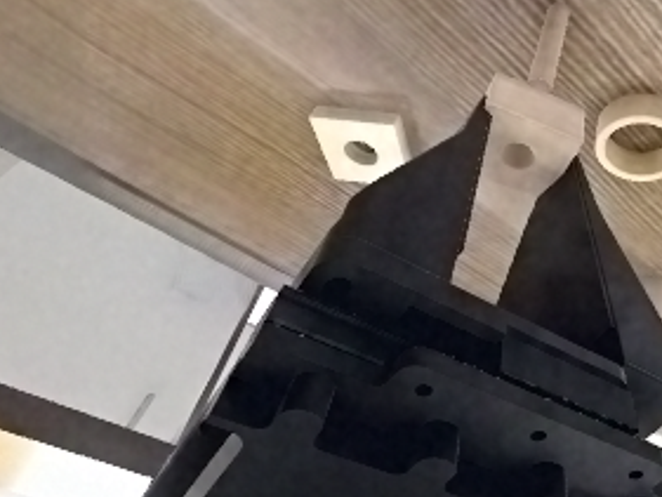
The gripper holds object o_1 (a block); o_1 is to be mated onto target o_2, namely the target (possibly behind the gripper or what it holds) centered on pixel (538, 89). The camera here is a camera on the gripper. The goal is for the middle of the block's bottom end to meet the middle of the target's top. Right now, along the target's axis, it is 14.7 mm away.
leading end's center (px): x=524, y=122
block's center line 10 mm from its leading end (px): x=520, y=143
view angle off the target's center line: 39°
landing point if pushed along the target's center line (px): x=532, y=94
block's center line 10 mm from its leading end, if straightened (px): x=518, y=144
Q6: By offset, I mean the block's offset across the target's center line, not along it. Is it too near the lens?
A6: No
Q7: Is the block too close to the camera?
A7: No.
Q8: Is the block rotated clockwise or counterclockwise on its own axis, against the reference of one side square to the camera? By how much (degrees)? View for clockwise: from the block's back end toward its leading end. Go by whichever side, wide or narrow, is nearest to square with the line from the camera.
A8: 14° clockwise
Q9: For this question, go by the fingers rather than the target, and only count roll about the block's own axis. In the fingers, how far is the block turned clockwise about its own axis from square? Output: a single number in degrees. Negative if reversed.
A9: -12
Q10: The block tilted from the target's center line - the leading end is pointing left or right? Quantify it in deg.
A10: 2° left
